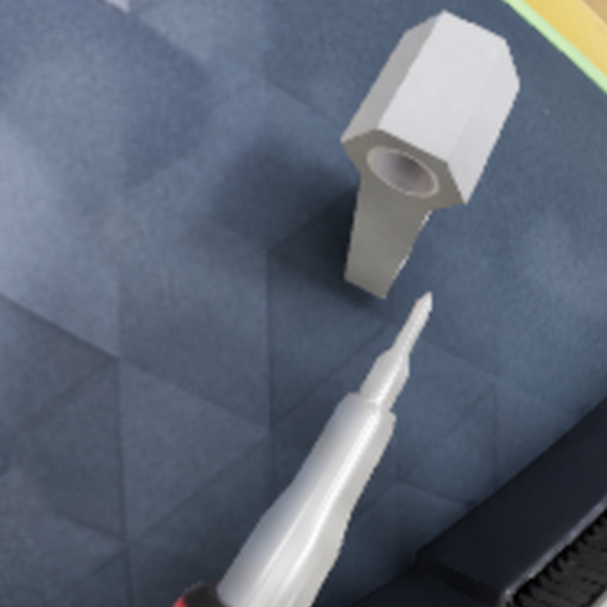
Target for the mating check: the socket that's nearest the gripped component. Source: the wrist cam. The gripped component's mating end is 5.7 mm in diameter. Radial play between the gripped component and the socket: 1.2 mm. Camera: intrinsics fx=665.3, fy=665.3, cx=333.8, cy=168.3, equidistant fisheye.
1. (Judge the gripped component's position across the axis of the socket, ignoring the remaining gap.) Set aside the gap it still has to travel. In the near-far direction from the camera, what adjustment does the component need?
Move it nearer the camera.
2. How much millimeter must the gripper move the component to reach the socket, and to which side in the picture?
9.3 mm to the left
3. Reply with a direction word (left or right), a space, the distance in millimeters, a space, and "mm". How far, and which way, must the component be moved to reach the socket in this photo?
left 9.3 mm
